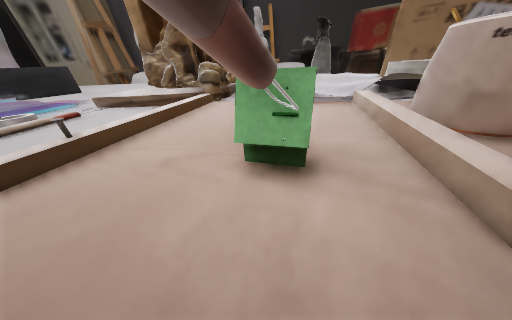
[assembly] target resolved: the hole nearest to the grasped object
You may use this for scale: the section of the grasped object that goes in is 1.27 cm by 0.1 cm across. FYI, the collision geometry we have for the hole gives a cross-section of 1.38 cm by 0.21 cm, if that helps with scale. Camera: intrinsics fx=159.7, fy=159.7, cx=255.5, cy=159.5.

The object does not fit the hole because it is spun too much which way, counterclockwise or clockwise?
clockwise
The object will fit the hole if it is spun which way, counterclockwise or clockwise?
counterclockwise
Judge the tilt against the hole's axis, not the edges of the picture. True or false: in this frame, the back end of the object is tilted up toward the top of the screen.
True
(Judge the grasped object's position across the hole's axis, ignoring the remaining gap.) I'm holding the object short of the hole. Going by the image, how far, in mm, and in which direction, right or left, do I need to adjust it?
2.2 mm, left
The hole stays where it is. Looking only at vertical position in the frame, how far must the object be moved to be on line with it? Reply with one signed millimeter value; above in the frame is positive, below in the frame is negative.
-1.9 mm
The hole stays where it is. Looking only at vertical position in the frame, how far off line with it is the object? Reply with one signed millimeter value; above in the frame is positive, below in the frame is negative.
+1.9 mm
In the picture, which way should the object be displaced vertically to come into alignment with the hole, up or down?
Down
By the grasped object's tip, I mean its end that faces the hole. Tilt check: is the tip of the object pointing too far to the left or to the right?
right
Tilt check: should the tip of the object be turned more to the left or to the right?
left
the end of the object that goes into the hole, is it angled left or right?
right
